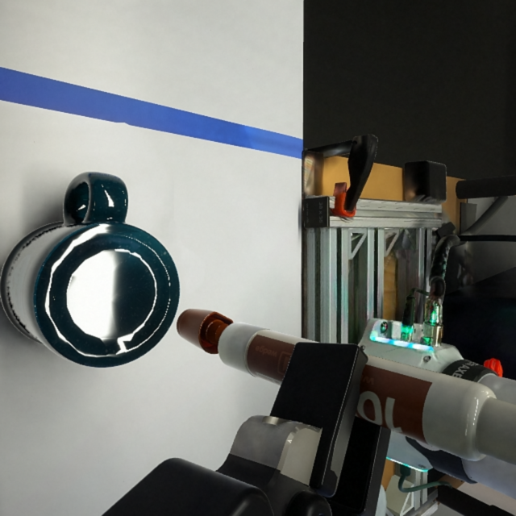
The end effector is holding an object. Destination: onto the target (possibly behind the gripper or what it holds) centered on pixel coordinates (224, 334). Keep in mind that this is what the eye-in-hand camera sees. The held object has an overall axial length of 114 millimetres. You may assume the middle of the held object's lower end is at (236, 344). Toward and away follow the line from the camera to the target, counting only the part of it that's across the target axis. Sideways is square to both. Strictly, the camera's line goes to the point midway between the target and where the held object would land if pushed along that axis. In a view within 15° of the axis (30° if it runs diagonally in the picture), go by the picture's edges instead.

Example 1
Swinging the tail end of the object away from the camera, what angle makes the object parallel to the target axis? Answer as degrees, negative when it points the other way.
-1
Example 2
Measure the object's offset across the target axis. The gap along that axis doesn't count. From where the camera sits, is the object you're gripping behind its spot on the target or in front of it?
In front
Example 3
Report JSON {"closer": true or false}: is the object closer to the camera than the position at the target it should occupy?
{"closer": true}
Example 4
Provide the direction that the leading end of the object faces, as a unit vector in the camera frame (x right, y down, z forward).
[-0.65, -0.04, 0.76]
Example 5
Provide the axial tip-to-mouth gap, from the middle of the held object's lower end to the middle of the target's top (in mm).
11.5 mm
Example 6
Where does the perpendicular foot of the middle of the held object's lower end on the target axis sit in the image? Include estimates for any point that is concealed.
(240, 340)
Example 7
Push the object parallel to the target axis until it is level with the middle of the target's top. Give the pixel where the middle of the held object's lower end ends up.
(219, 338)
